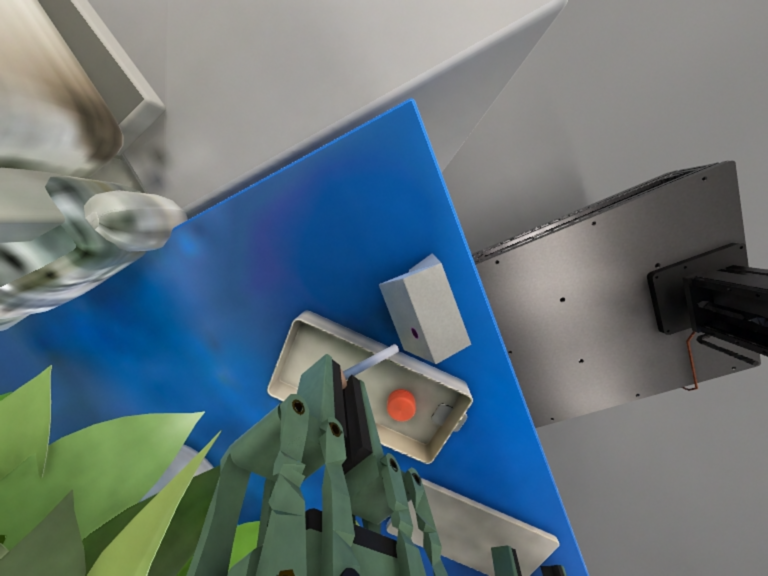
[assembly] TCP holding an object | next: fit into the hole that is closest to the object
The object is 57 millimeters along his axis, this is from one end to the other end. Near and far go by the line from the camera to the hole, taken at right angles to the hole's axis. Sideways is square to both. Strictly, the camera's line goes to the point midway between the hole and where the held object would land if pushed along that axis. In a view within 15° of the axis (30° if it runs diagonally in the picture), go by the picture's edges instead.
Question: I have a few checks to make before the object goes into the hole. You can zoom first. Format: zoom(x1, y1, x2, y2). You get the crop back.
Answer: zoom(340, 300, 440, 400)
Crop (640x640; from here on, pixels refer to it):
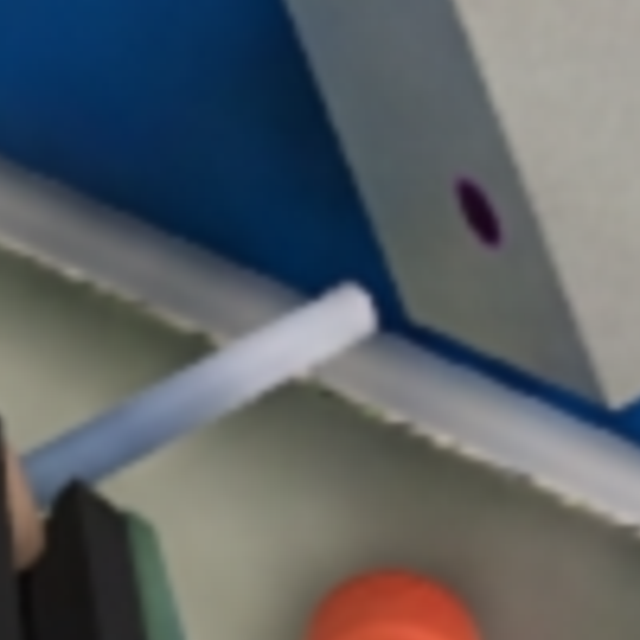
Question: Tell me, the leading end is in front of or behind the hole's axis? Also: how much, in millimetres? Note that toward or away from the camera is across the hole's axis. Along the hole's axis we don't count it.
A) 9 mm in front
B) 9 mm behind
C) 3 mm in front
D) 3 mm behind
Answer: B
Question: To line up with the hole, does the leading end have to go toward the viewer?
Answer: yes
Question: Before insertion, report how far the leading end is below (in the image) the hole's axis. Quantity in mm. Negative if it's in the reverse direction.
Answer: +3
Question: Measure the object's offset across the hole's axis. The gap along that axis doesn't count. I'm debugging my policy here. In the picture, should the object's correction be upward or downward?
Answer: Upward
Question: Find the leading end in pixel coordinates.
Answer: (366, 304)
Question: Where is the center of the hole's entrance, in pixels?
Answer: (478, 212)
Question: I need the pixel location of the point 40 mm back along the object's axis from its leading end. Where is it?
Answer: (33, 477)
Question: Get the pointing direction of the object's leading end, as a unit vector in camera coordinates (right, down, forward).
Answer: [0.88, -0.37, 0.31]
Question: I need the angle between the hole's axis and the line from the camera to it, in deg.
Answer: 69 deg
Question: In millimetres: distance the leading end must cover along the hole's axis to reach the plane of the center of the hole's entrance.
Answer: 13 mm
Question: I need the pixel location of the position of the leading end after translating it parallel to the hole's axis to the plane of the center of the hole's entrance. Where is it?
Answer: (466, 254)
